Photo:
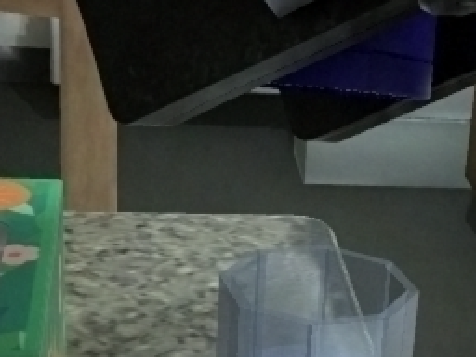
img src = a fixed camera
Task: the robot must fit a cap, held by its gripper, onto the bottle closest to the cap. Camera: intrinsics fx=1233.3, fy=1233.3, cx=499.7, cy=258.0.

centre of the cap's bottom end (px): [304, 88]
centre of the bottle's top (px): [320, 282]
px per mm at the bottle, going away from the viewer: 3.4
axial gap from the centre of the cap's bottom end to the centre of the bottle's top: 22.7 mm
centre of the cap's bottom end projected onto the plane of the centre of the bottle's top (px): [293, 267]
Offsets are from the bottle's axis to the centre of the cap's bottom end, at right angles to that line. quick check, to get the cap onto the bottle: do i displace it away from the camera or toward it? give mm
toward the camera, 3.9 mm
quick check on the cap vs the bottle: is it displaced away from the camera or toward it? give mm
away from the camera, 3.9 mm
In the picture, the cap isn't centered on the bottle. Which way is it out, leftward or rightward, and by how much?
Leftward, 3.4 mm
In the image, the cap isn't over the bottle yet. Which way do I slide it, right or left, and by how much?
Right, 3.4 mm
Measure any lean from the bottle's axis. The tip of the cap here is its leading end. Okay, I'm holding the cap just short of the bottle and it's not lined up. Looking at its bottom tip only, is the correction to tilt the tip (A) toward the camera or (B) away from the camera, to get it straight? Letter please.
B
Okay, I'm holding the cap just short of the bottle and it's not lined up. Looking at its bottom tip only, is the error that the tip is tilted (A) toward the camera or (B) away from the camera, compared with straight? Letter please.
A
